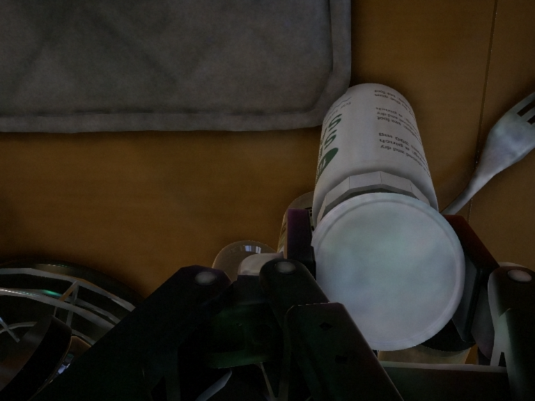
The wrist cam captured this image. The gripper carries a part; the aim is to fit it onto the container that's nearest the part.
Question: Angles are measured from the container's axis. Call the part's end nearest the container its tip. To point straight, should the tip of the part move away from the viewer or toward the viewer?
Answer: toward

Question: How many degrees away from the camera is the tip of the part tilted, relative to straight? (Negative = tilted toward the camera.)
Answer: 28°

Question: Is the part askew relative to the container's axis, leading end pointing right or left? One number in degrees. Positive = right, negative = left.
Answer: -9
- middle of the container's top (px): [375, 235]
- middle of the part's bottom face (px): [378, 266]
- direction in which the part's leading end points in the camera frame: [0.03, -0.02, 1.00]
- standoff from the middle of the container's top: 15.5 mm
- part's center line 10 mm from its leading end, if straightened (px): [381, 288]
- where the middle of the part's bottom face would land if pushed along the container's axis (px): [376, 235]
